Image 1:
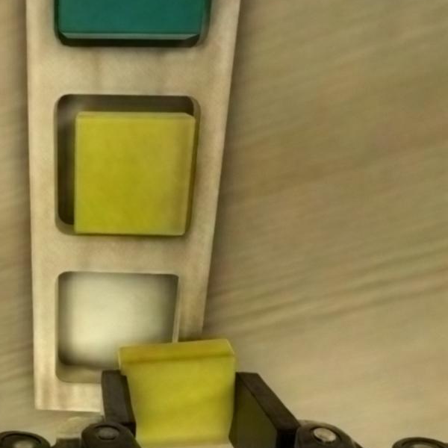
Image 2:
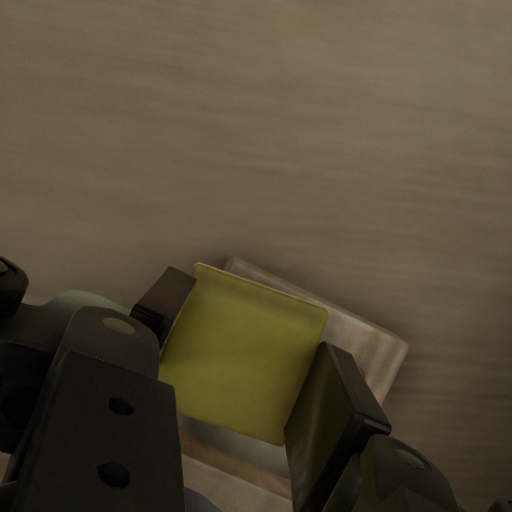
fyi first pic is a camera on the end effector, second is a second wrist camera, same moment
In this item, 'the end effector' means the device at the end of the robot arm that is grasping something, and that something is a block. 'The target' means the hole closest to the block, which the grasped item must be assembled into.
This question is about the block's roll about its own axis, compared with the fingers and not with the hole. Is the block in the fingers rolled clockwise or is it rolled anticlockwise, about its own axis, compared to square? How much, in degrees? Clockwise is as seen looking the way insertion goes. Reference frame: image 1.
anticlockwise, 6°
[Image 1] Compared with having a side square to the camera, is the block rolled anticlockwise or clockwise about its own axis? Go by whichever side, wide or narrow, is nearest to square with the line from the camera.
clockwise
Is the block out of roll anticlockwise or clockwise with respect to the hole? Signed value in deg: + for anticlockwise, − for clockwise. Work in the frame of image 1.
6
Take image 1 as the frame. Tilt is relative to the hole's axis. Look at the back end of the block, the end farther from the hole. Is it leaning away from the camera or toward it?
Away
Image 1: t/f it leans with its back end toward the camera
false
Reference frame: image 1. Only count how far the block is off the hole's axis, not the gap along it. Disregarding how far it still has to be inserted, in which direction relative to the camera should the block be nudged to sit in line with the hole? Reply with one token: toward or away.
toward
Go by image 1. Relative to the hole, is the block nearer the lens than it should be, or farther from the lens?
Farther
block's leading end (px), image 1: (173,385)
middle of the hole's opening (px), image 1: (116,330)
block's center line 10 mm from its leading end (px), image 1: (178,405)
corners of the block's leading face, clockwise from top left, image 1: (117,345), (227,336), (224,422), (123,429)
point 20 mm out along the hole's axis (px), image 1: (118,360)
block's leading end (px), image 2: (236,346)
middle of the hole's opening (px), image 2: (272,410)
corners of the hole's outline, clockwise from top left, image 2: (238,310), (370,372), (305,507), (170,449)
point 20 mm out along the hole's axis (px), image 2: (284,445)
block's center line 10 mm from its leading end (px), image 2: (239,355)
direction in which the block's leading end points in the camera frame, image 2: [-0.11, 0.06, 0.99]
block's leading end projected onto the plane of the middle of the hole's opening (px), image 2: (234,335)
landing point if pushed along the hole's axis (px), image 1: (169,369)
